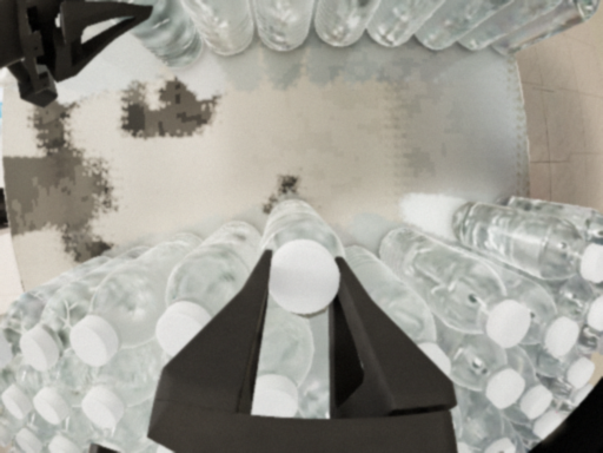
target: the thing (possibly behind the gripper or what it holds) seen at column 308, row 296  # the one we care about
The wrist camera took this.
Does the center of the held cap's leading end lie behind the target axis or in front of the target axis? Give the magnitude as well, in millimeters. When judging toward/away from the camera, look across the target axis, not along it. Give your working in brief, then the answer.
Leading end at (302, 271), target at (308, 296)
Gap along the axis ≈ 4.5 mm
Pushed straight on, it lands at (301, 268)
Its miss has a component of 28.8 px toward the viewer
Scale that way ≈ 2.08 px/mm
Offset = 28.8 / 2.08 = 13.8 mm
Answer: in front, 13.8 mm
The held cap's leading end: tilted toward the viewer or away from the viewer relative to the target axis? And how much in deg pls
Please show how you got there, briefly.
Leading end at (302, 271)
10 mm back along its center line: (303, 278)
If it were straight, that would be at (303, 279)
The difference has a component of 0.8 px toward the viewer
At about 2.37 px/mm, that's 0.8 / 2.37 = 0.3 mm
Its rear end leans asin(0.3 / 10) = 2° that way, so its leading end points away from the viewer
Answer: away, 2°
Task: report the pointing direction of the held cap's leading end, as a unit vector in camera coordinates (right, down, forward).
[-0.07, -0.13, 0.99]
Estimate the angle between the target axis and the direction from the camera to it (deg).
23°
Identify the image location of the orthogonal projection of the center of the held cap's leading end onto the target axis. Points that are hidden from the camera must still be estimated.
(309, 300)
